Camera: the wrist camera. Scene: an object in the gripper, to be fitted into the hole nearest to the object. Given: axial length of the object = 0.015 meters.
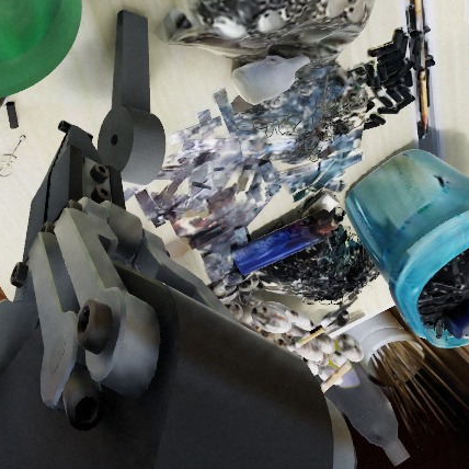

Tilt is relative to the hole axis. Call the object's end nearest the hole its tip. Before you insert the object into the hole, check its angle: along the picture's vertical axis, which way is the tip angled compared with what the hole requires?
Down
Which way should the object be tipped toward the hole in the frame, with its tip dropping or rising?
rising
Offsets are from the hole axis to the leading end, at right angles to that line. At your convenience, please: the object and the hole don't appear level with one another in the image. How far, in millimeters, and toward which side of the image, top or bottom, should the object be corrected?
Toward the top, 2.3 mm
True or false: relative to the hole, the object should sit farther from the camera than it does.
True
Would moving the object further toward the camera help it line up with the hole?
No
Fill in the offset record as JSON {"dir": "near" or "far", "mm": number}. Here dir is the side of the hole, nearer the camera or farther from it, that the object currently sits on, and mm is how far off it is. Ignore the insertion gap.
{"dir": "near", "mm": 7.9}
